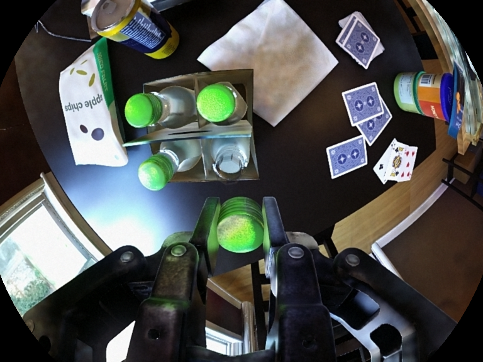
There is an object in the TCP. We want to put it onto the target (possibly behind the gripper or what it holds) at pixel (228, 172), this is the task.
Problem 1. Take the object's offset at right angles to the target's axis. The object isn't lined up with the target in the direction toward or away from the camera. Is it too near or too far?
Too far
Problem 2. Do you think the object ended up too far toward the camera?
No
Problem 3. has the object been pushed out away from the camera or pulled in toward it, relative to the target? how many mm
pushed out away from the camera, 13 mm
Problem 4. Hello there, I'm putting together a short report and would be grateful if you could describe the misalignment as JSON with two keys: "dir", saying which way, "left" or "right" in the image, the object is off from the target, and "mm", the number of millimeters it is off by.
{"dir": "right", "mm": 9}
